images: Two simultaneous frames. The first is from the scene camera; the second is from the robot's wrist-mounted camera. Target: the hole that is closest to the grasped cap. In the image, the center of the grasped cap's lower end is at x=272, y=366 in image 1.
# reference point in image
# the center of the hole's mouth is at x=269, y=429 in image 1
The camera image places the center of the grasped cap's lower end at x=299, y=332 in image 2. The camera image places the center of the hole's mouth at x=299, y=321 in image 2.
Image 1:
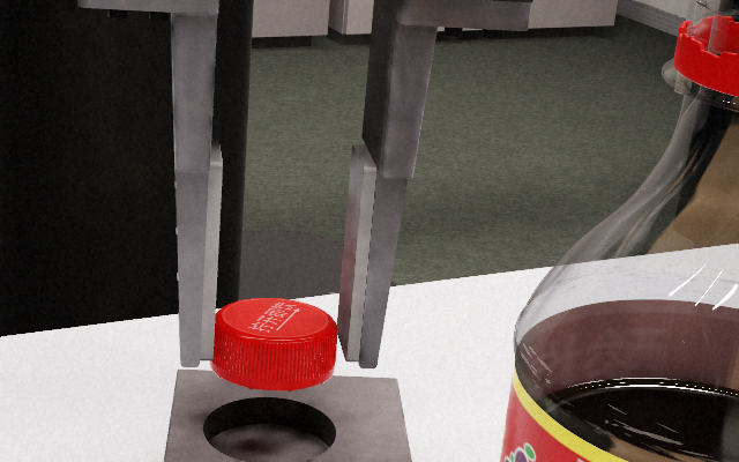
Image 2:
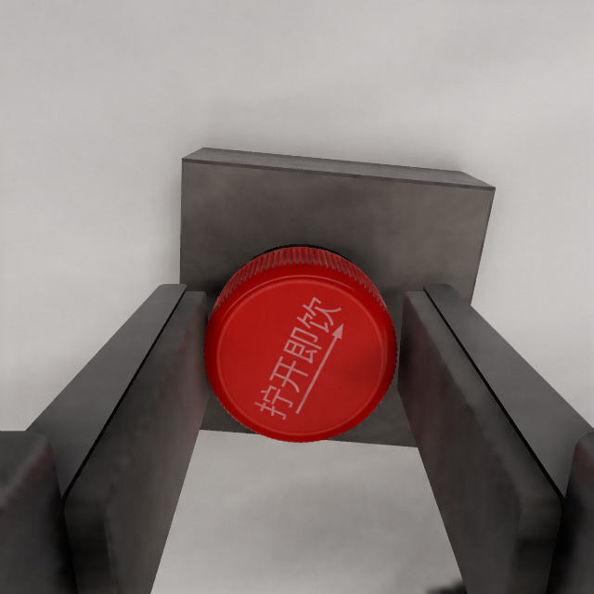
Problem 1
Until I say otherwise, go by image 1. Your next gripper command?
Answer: Swing the grasped cap's back end 4° toward the camera, pivoting on its leading end. Shift the grasped cap 4.1 mm toward the camera. Then guide it straight in.
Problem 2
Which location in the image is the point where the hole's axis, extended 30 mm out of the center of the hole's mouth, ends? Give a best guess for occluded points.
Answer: x=276, y=315
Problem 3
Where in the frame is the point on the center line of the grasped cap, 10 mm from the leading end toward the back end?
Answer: x=274, y=327
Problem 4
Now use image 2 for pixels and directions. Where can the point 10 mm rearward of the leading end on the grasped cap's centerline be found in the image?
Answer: x=300, y=354
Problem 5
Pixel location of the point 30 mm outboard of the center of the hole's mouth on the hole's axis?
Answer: x=298, y=400
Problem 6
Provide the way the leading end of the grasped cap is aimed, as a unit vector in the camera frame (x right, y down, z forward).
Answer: [-0.01, -0.28, 0.96]
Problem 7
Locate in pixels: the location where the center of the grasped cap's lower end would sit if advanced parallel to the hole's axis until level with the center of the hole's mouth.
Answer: x=300, y=302
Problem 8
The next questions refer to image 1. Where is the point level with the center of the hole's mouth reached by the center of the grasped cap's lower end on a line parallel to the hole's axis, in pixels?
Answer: x=268, y=420
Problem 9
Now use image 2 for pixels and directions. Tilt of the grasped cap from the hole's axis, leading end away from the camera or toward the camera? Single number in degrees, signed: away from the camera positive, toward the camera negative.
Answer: 4
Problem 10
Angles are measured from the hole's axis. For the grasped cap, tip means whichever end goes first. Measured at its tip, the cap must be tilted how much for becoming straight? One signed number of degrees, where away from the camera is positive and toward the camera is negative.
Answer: -4°
